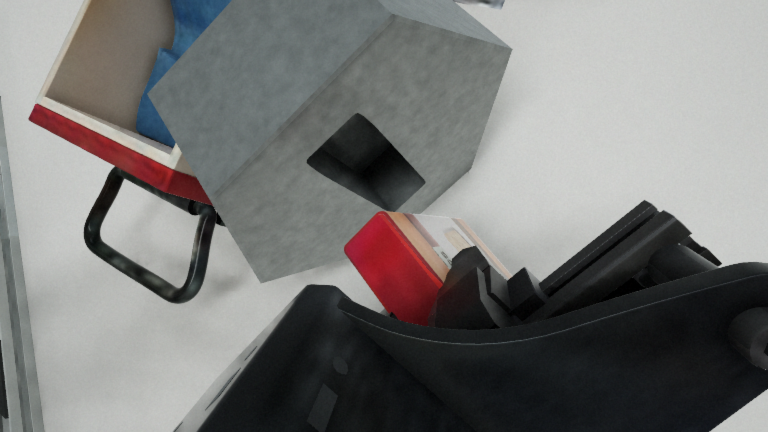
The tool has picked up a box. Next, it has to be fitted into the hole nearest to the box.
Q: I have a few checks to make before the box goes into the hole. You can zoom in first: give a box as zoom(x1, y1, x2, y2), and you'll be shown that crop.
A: zoom(190, 40, 530, 380)
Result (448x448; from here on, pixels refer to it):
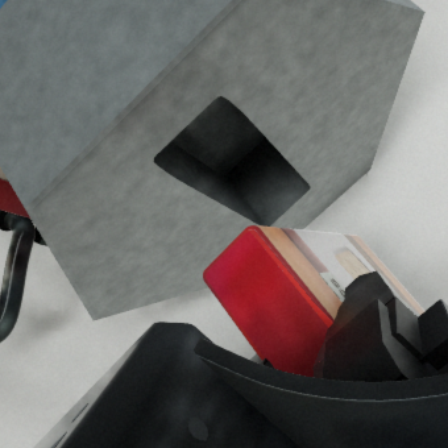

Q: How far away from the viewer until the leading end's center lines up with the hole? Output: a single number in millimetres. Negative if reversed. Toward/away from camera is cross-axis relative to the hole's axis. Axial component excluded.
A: +1

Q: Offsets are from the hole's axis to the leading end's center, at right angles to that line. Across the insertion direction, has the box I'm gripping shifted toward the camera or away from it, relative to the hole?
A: It has shifted toward the camera.

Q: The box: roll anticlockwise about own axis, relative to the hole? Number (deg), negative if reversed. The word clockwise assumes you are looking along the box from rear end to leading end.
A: +10.6

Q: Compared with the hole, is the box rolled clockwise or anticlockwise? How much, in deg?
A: anticlockwise, 10.6°

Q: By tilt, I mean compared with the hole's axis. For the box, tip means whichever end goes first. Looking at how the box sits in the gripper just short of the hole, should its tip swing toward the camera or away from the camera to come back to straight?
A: Its tip should swing 1.9° away from the camera.

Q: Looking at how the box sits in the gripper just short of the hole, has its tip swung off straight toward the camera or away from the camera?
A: Its tip has swung 1.9° toward the camera.
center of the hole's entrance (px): (249, 177)
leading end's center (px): (293, 249)
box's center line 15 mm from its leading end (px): (329, 292)
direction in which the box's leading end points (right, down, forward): [-0.59, -0.73, 0.34]

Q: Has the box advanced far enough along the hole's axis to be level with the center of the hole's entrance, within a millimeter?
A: no
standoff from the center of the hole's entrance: 26 mm
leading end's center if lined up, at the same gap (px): (304, 242)
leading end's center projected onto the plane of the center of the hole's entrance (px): (239, 183)
